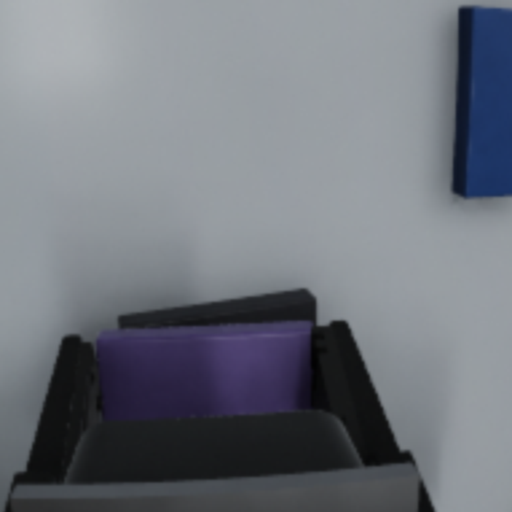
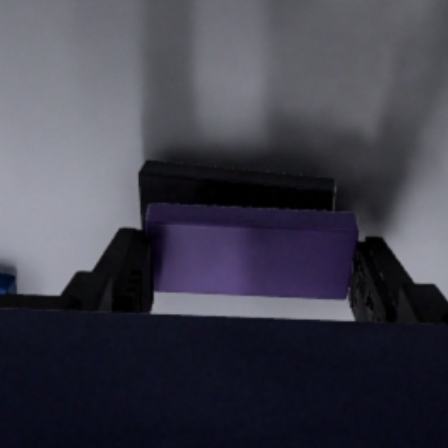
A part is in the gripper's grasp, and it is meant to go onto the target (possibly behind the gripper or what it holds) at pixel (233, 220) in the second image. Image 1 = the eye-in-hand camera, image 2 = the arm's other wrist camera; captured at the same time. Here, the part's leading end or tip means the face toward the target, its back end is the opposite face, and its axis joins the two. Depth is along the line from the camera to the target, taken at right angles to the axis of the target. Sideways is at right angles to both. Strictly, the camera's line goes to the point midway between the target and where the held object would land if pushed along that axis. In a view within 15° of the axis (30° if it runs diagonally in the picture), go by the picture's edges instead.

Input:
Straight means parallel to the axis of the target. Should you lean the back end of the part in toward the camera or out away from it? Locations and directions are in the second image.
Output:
toward
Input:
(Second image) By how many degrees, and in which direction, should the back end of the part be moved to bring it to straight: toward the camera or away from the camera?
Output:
4°, toward the camera
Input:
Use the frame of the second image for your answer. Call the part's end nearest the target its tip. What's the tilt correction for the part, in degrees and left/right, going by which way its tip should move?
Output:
11° right
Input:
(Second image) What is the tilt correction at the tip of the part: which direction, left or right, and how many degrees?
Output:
Right, 11°
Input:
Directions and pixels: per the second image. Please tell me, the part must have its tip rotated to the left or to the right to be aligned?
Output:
To the right.
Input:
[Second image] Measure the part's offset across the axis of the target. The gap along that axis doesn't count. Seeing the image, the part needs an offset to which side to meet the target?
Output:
The left
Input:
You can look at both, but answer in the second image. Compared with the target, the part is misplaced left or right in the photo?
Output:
Right
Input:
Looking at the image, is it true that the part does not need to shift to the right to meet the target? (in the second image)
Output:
Yes
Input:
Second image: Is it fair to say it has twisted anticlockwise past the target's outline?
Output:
No
